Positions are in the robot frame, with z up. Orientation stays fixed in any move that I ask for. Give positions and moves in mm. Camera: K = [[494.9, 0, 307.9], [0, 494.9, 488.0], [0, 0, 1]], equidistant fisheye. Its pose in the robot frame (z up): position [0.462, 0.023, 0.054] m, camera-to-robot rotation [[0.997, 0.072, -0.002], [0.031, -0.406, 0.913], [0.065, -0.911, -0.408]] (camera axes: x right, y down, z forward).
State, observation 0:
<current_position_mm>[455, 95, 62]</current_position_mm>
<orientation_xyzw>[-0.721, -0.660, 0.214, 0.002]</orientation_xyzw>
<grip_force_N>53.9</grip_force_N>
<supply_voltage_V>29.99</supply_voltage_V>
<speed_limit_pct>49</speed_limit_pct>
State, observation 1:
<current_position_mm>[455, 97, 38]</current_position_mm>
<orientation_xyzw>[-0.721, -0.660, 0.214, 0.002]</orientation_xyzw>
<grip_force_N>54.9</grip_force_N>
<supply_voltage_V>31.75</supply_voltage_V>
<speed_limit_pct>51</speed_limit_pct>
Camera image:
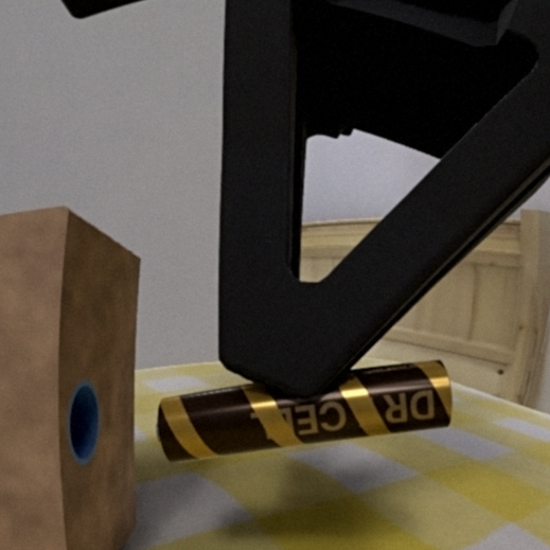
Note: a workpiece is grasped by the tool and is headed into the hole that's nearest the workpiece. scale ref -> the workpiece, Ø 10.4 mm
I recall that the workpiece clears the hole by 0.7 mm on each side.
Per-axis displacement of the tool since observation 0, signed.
[0, 2, -24]
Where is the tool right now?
[455, 97, 38]
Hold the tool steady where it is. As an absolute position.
[455, 97, 38]
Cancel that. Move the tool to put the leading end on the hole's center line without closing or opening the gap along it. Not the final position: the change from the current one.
[0, -1, 1]
